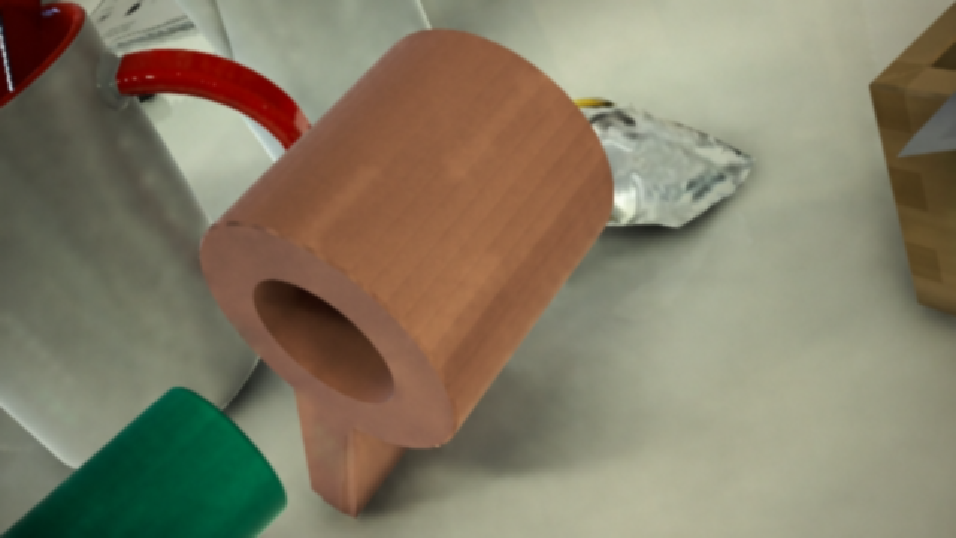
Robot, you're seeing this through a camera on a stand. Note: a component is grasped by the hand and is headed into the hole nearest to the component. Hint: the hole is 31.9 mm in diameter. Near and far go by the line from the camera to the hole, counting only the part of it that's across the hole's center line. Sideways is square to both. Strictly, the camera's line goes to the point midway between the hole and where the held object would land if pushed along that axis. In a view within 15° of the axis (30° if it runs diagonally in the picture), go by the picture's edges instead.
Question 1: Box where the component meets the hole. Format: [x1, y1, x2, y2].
[120, 128, 530, 538]
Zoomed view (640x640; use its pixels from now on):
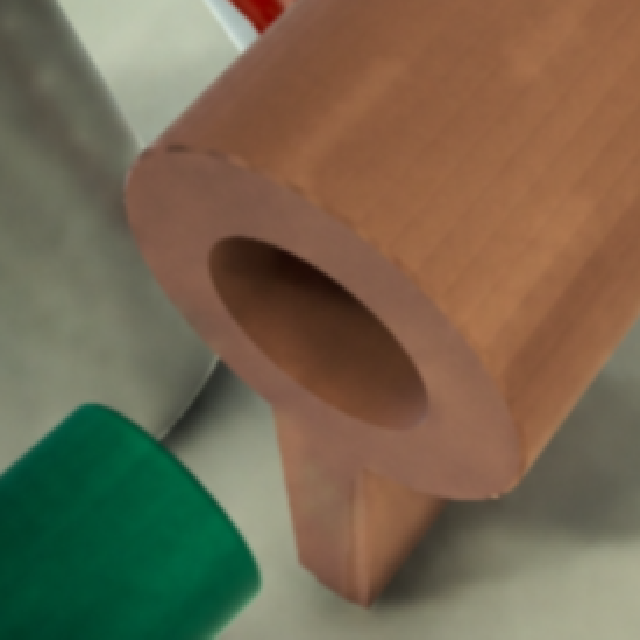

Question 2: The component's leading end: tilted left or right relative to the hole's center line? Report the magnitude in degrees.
7° right

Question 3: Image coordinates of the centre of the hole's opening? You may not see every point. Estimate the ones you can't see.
(316, 336)

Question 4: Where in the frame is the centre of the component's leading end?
(174, 497)

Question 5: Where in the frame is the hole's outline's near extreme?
(353, 294)

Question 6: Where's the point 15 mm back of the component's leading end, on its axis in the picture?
(67, 596)

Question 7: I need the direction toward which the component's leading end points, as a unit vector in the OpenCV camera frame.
[0.63, -0.61, 0.48]

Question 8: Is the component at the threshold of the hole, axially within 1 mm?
no

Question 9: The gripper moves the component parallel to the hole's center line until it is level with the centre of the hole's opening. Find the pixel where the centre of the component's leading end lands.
(314, 333)

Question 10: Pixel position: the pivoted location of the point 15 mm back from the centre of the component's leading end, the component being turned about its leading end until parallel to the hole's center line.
(80, 606)

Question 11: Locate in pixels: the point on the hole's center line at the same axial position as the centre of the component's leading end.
(176, 500)
